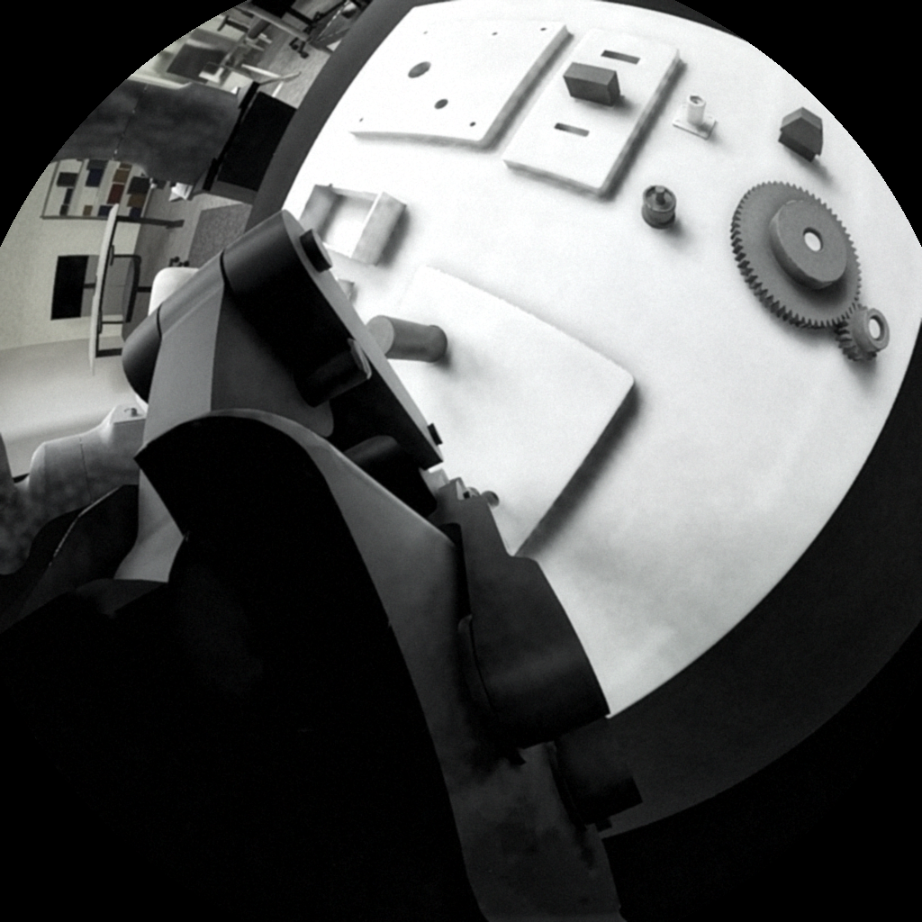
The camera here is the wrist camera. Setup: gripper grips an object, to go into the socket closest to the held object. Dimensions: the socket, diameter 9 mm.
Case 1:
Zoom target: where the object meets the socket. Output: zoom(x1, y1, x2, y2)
zoom(410, 440, 510, 540)
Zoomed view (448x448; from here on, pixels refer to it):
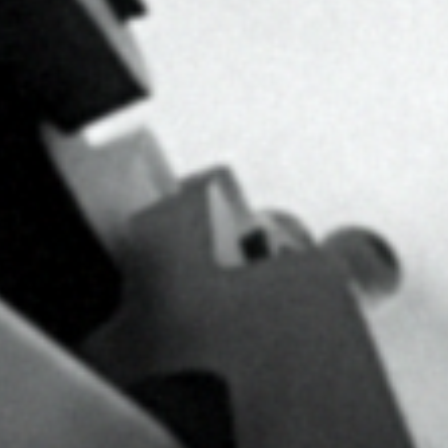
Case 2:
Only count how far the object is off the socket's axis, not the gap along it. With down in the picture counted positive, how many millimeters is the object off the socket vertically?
-3.7 mm
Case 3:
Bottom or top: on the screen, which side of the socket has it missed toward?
top
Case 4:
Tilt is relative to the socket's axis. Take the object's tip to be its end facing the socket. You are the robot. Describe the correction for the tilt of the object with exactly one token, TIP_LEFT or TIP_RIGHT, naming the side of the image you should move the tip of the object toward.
TIP_RIGHT
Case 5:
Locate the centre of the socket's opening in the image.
(356, 271)
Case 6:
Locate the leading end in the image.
(276, 247)
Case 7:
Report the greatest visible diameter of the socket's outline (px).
94 px
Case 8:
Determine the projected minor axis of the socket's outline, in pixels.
81 px
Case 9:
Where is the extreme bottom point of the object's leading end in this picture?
(276, 288)
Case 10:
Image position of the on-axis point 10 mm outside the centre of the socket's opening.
(313, 304)
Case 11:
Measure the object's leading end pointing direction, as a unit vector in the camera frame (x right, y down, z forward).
[0.30, -0.27, 0.92]
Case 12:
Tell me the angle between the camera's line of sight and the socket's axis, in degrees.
29°
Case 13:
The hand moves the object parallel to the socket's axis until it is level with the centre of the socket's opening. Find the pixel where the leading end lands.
(306, 227)
